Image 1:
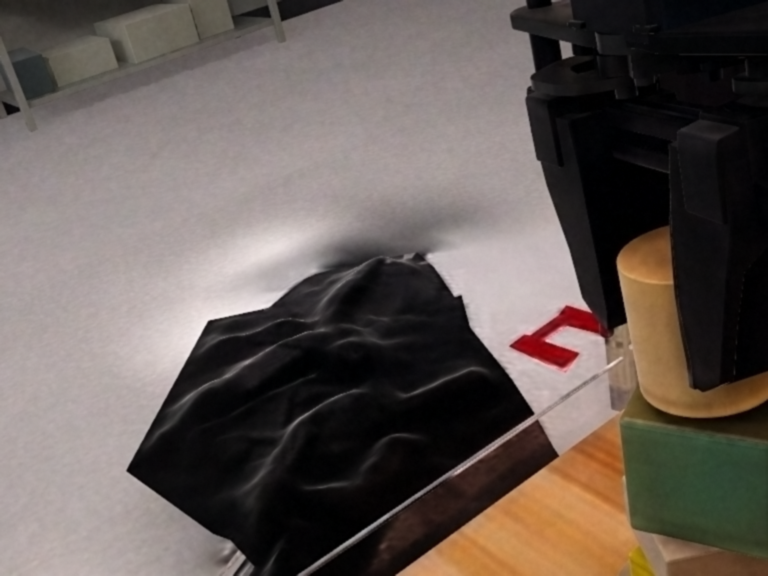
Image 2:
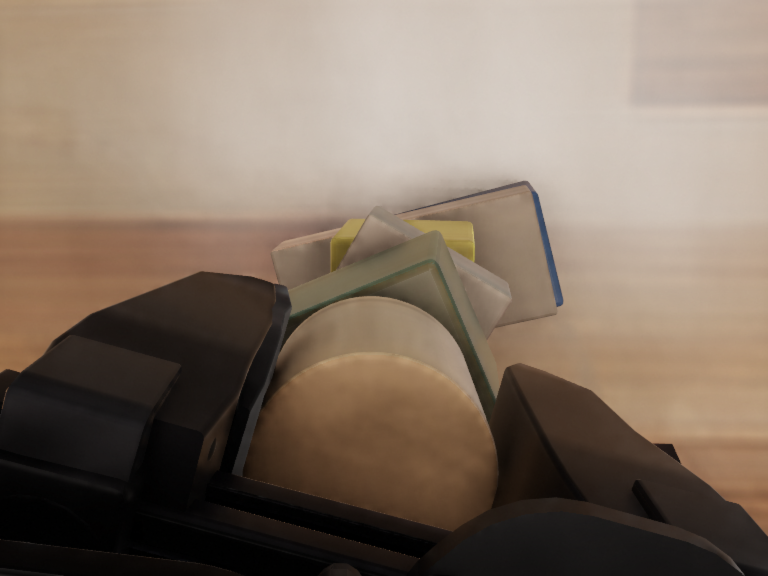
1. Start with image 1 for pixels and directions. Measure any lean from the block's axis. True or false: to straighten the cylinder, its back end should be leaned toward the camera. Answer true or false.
true
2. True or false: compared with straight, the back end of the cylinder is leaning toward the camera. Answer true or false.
false
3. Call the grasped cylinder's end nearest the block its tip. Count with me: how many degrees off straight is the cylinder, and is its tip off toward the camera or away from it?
2.7 degrees, toward the camera.
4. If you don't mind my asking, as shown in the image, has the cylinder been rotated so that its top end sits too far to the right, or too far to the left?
Its top end sits 4.7° too far to the left.
